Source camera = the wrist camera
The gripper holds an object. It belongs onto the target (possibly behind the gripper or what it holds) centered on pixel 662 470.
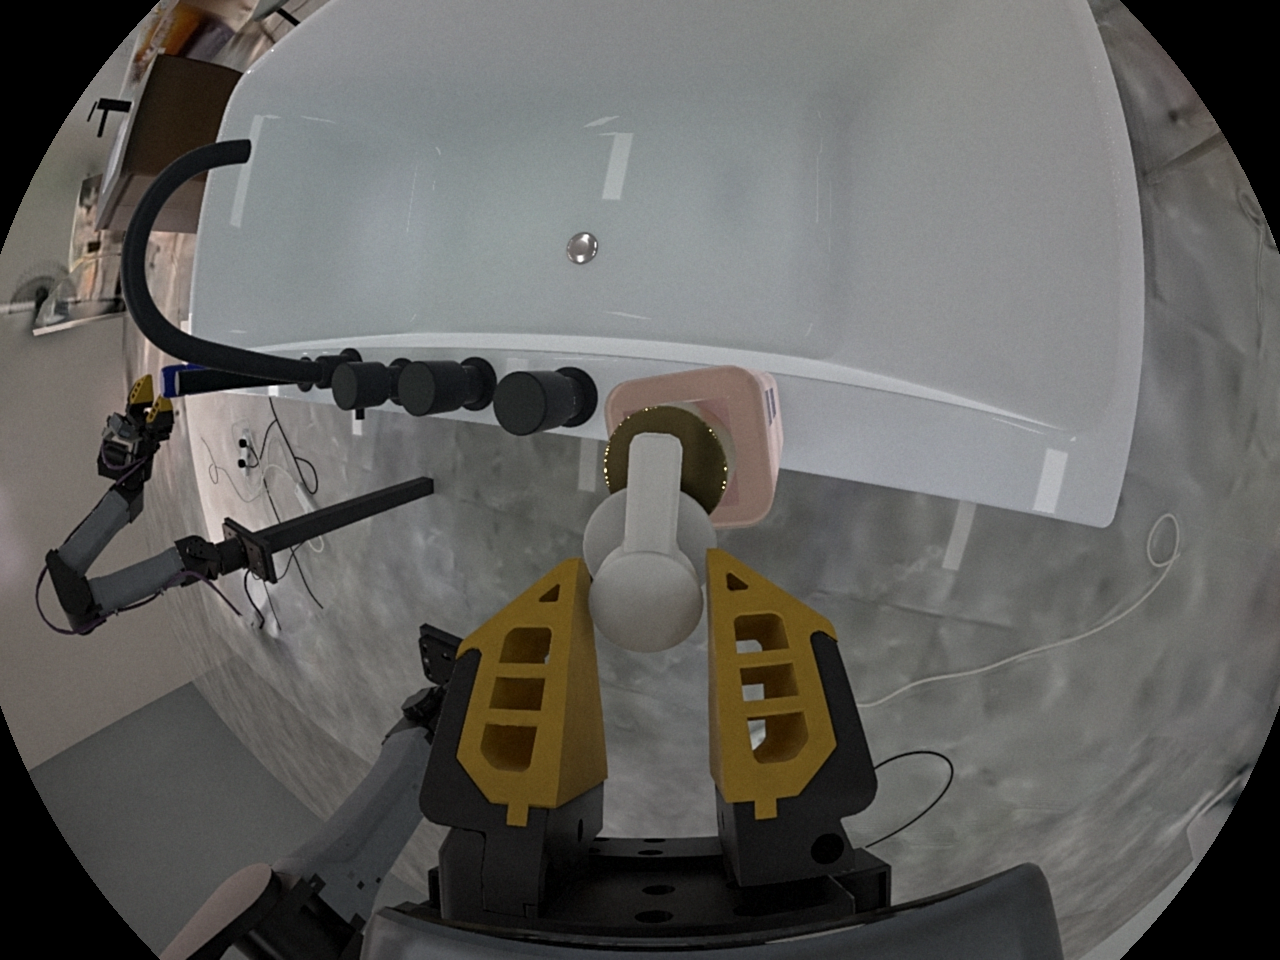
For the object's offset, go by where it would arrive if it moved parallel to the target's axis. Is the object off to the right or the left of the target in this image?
The left

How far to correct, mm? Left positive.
-2 mm

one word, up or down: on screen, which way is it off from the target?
down

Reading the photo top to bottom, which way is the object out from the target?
Toward the bottom

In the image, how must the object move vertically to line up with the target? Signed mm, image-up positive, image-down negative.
+23 mm

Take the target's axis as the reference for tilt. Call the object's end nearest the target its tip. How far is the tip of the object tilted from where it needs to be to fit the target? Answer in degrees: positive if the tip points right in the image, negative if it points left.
-15.9°

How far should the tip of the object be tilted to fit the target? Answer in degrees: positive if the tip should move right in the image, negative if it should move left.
+15.9°

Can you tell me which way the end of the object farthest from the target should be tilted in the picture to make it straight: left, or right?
Left
